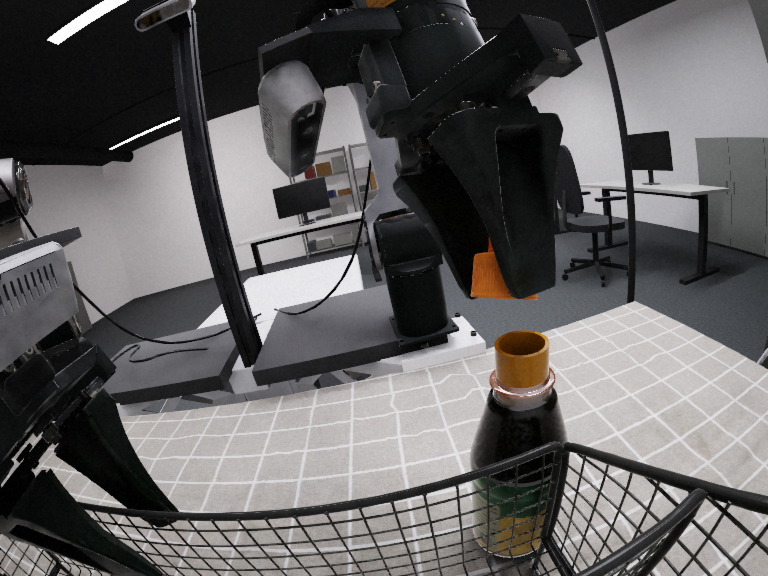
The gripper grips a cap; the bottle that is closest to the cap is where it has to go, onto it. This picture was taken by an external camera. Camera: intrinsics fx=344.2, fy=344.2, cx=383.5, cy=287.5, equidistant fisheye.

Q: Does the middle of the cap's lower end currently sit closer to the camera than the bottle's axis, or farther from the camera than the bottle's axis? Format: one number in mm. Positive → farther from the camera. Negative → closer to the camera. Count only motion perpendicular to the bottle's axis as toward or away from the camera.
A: +13.4
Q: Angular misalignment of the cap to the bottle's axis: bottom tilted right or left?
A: left
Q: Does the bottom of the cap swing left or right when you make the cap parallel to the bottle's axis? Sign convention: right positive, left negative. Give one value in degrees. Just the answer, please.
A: +6
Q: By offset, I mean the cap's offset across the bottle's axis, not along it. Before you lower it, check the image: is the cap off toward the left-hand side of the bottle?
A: Yes
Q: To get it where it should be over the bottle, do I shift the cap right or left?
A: right
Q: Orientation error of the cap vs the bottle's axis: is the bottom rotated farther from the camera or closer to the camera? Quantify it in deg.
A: closer, 20°
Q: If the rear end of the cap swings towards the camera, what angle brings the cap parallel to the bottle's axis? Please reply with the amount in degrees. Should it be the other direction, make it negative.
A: +20
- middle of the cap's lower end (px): (504, 298)
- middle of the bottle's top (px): (521, 343)
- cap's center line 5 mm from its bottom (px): (504, 287)
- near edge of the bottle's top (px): (522, 357)
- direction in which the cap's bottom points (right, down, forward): [-0.04, 1.00, 0.00]
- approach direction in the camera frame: [0.19, 0.94, 0.29]
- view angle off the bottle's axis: 61°
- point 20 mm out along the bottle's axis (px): (520, 301)
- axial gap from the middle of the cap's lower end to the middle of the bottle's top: 16.7 mm
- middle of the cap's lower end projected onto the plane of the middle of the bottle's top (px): (506, 330)
